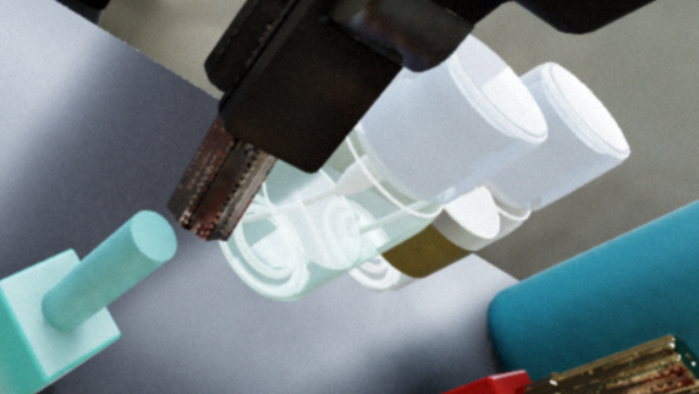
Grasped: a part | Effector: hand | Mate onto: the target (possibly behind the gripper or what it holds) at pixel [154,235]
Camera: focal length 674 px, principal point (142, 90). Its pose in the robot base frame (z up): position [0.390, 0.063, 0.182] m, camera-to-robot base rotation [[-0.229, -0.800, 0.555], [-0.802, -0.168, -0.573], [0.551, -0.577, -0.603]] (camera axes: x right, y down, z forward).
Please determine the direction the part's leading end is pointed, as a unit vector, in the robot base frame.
[-0.36, -0.02, -0.93]
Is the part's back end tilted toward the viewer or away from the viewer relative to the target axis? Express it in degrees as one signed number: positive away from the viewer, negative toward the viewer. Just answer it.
10
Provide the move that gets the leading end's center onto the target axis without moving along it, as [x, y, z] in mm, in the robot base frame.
[-0.6, 6.4, 0.0]
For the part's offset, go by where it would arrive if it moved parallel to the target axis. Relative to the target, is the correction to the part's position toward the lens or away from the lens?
Toward the lens
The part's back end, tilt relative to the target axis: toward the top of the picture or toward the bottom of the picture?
Up
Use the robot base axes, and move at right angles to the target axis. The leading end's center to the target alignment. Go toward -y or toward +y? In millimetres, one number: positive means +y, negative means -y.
6.4
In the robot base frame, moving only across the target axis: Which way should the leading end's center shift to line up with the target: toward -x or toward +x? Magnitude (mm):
-x, 0.6 mm
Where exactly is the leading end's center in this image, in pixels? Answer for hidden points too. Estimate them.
(199, 216)
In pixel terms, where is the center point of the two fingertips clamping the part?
(254, 119)
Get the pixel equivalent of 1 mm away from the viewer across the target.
3.3
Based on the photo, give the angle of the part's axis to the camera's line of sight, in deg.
61 degrees
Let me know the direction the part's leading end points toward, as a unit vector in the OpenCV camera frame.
[-0.42, 0.83, 0.37]
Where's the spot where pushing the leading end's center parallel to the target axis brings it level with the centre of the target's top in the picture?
(176, 234)
